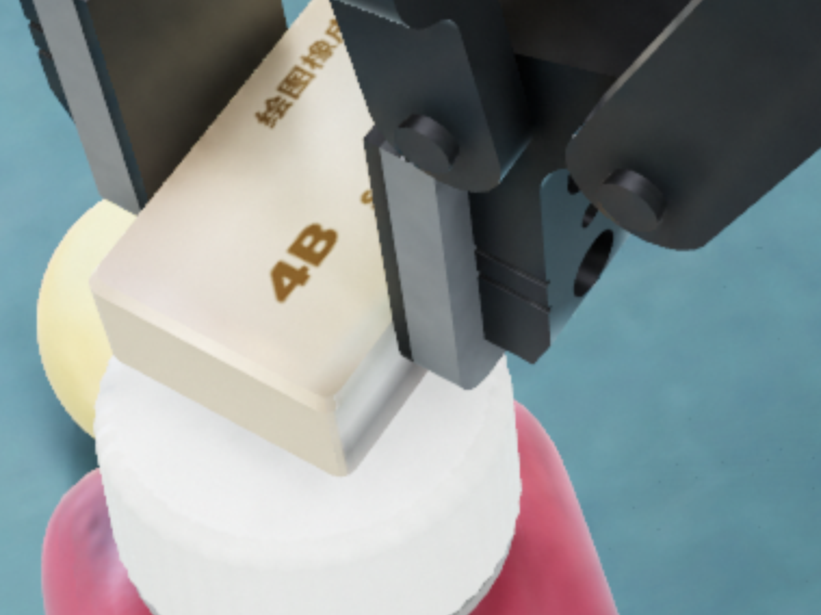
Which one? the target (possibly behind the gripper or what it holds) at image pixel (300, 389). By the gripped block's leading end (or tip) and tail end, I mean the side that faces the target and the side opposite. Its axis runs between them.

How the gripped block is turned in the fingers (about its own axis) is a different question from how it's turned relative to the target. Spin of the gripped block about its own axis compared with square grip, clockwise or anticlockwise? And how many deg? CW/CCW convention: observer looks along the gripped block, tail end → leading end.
Anticlockwise, 0.1 degrees
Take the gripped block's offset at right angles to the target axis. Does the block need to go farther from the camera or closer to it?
Closer to the camera, by 7.5 mm.
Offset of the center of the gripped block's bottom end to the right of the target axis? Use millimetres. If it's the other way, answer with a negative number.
7.1
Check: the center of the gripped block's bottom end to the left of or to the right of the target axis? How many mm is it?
Right, 7.1 mm
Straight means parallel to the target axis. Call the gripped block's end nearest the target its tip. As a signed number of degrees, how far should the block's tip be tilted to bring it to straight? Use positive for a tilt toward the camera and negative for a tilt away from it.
+11.2°
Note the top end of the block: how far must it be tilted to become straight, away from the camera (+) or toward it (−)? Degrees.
11.2°
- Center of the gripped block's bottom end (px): (357, 242)
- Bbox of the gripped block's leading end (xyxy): [104, 21, 601, 486]
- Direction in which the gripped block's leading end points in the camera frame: [0.09, 0.53, 0.84]
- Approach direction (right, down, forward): [0.07, 0.69, 0.72]
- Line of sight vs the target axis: 41.3 degrees
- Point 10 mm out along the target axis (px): (289, 318)
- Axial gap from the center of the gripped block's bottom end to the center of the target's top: 11.0 mm
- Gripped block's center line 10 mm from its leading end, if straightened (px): (347, 165)
